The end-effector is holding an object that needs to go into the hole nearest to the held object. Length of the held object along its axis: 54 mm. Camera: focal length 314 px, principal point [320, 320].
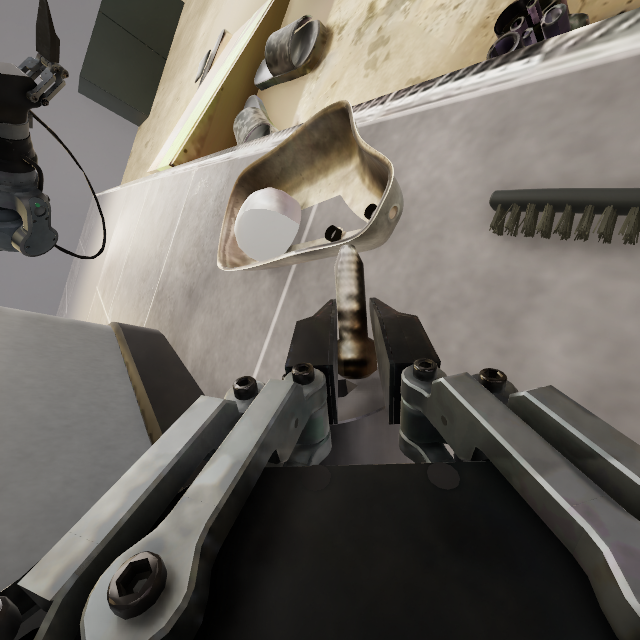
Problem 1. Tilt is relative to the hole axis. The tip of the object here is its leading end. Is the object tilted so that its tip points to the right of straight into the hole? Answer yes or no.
no
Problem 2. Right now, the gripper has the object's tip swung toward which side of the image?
Left
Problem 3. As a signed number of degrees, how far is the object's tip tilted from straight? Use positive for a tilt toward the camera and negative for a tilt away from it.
+5°
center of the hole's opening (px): [332, 388]
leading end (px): [356, 376]
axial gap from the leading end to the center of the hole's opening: 4.3 mm
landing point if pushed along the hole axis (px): [357, 386]
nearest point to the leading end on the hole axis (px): [330, 379]
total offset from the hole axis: 10.9 mm
